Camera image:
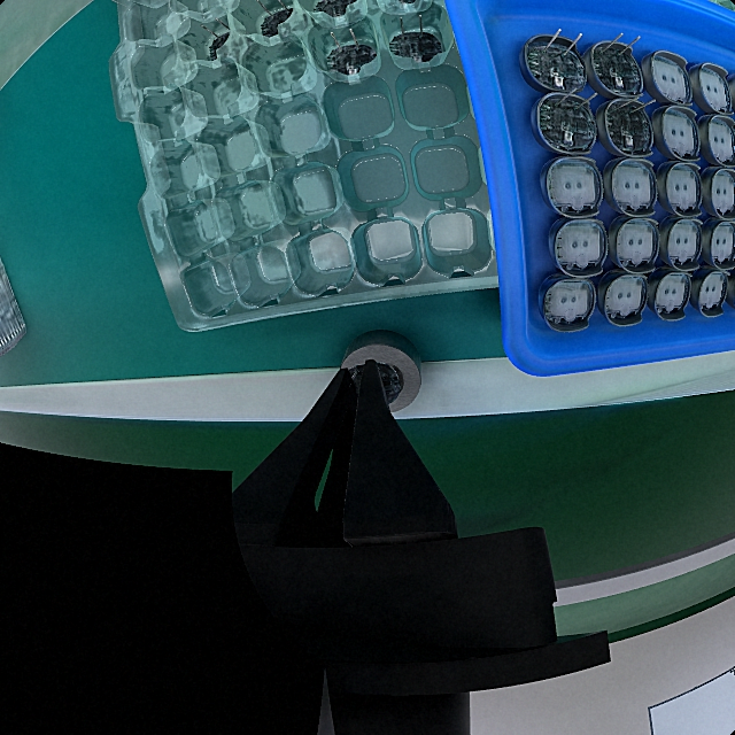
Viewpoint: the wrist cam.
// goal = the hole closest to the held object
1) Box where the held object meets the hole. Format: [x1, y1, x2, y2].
[240, 240, 470, 470]
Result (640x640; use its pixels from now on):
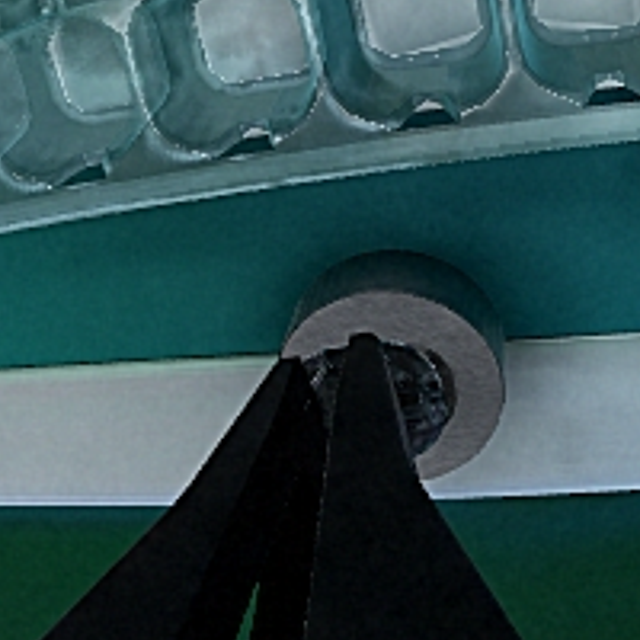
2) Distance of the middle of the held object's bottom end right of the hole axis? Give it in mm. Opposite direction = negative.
-4
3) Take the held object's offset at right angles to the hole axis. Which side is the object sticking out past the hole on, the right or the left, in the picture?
left
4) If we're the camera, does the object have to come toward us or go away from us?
away from us
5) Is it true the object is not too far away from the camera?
Yes
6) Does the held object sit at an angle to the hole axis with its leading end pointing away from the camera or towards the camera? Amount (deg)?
Away, 7.3°
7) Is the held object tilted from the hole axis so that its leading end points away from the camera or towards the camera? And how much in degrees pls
Away, 7.3°
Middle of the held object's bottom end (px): [364, 405]
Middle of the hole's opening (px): [388, 394]
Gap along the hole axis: 38 mm
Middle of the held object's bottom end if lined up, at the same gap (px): [366, 517]
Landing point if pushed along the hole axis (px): [388, 292]
